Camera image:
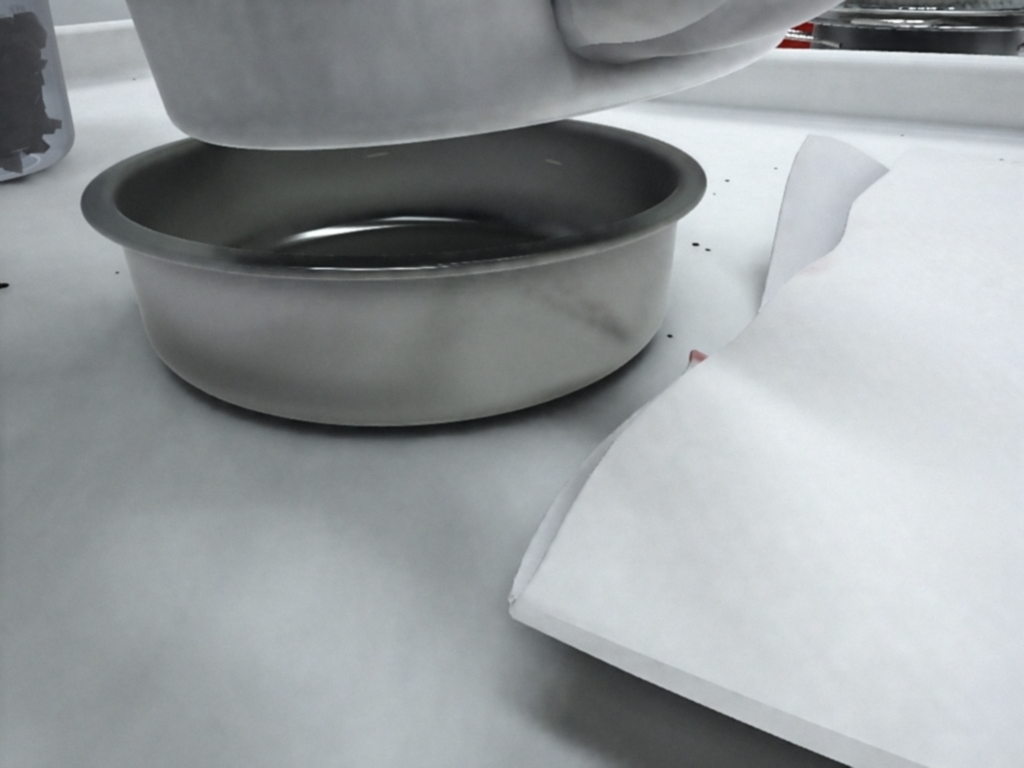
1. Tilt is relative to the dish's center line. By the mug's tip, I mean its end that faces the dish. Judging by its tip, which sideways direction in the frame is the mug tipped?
Right
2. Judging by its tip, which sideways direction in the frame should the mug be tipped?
Left
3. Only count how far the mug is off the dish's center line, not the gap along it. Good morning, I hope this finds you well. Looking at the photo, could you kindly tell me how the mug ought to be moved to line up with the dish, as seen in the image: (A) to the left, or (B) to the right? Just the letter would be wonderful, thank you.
A
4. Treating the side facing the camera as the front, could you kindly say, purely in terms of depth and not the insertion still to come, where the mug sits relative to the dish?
In front of it
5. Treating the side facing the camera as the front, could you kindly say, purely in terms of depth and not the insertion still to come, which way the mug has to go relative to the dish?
Toward the back
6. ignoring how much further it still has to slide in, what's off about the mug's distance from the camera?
it's too close
